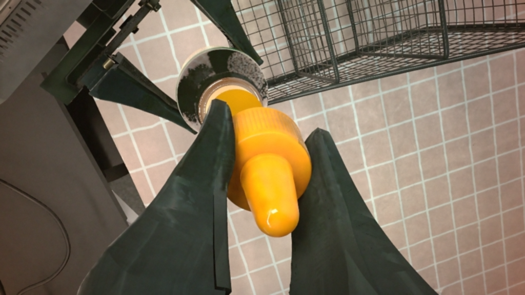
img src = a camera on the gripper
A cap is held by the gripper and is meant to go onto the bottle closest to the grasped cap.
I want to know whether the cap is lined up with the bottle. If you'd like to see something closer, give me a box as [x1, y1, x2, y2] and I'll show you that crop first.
[170, 30, 390, 250]
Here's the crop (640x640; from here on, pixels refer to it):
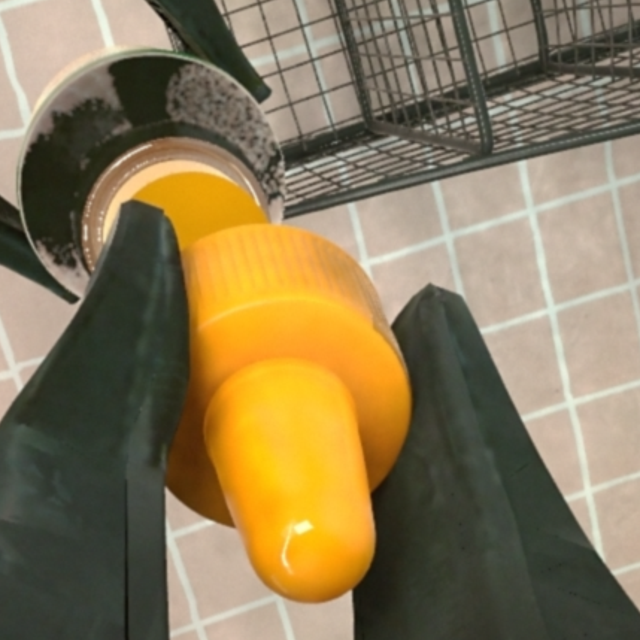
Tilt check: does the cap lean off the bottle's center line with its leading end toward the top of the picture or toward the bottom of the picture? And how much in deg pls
up, 10.4 degrees
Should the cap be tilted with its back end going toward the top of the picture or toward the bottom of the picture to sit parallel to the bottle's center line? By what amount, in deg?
up, 10.4 degrees
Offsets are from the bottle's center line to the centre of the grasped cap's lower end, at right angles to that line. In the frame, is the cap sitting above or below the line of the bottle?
Below
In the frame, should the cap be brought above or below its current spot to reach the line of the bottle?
Above
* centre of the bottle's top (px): (192, 256)
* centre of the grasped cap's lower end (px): (258, 343)
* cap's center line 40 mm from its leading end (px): (306, 534)
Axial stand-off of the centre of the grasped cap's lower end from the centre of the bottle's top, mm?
Hard to tell when looking along the axis: probably 31 to 49 mm. A side view would settle it.
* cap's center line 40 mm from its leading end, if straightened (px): (334, 461)
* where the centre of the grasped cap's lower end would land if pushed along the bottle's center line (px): (220, 284)
